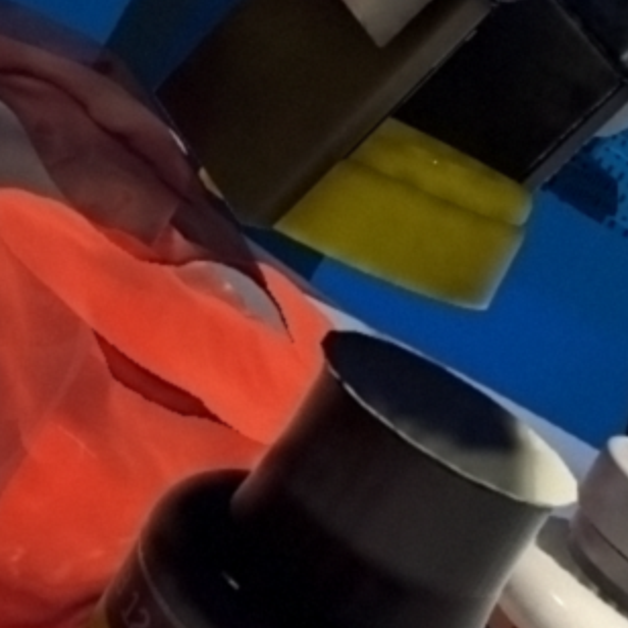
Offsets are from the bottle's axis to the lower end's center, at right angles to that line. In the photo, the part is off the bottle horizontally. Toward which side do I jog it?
The right side

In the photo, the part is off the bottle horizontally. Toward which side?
The left side

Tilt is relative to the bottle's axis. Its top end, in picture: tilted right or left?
left

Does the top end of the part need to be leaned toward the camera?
Yes

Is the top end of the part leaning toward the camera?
No

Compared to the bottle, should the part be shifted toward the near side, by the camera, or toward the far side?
Toward the near side, 9.0 mm.
